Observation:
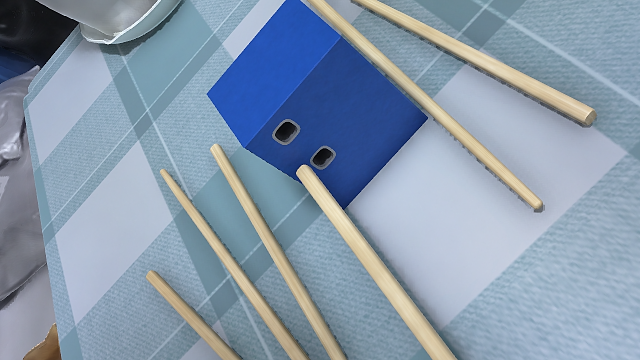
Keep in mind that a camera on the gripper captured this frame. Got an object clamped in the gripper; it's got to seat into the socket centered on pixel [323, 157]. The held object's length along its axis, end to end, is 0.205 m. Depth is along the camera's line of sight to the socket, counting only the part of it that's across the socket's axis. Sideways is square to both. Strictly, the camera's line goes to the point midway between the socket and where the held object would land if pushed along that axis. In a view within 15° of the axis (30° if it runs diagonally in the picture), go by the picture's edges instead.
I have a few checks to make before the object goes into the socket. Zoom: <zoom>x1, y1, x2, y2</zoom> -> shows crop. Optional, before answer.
<zoom>240, 110, 350, 220</zoom>
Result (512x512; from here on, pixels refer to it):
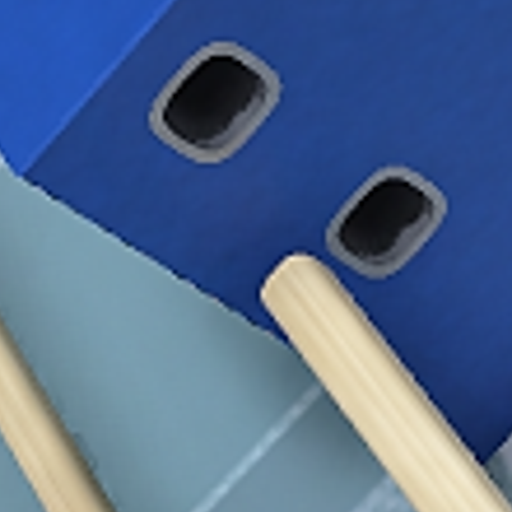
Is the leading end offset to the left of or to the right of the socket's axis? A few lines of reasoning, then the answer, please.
Leading end at [293, 281], socket at [386, 222]
Gap along the axis ≈ 2.7 mm
Pushed straight in, it lands at [278, 262]
Its miss has a component of 109.2 px to the left
Scale that way ≈ 12.97 px/mm
Offset = 109.2 / 12.97 = 8.4 mm
Answer: left
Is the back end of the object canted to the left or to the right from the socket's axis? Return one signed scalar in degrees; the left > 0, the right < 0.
1
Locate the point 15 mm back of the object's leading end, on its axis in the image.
[379, 396]
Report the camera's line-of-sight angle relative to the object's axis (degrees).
44
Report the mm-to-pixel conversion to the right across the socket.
12.9
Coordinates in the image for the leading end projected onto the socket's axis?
[402, 241]
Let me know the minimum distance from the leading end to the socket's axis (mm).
9.3
